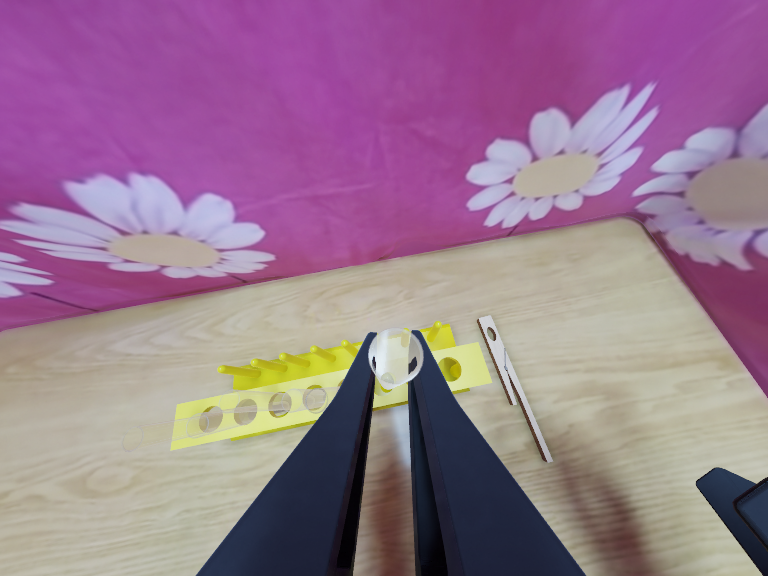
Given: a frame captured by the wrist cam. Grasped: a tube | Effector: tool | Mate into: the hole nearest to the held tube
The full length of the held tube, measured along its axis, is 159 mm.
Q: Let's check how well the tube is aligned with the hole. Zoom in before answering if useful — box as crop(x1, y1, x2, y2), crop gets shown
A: crop(350, 340, 450, 440)
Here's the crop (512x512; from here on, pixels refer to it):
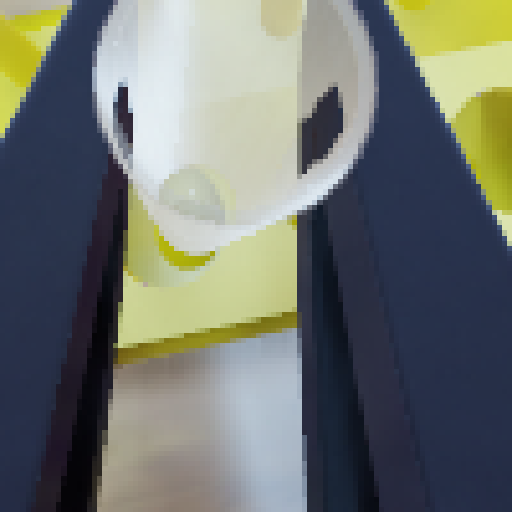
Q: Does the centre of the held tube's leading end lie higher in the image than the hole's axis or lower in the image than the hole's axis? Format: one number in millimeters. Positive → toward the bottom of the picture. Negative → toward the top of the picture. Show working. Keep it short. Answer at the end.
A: Leading end at [195, 210], hole at [164, 221]
Gap along the axis ≈ 23.4 mm
Pushed straight in, it lands at [201, 216]
Its miss has a component of 4.6 px toward the top of the picture
Scale that way ≈ 5.87 px/mm
Offset = 4.6 / 5.87 = 0.8 mm
Answer: -0.8
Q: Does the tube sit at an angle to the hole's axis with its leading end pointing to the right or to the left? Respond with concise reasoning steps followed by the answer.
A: Leading end at [195, 210]
50 mm back along its center line: [200, 194]
If it were straight, that would be at [177, 192]
The difference has a component of 23.3 px to the right
At about 7.76 px/mm, that's 23.3 / 7.76 = 3.0 mm
Its tail end leans asin(3.0 / 50) = 3° that way, so its leading end points to the left
Answer: left
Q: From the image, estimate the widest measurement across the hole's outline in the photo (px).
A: 131
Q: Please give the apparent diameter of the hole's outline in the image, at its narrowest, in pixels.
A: 120
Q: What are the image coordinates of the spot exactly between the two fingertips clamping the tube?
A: [222, 0]
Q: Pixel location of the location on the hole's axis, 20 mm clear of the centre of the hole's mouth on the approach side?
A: [156, 216]
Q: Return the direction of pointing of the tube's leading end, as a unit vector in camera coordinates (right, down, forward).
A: [0.00, 0.39, 0.92]
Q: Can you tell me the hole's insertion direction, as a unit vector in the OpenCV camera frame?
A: [0.06, 0.40, 0.92]
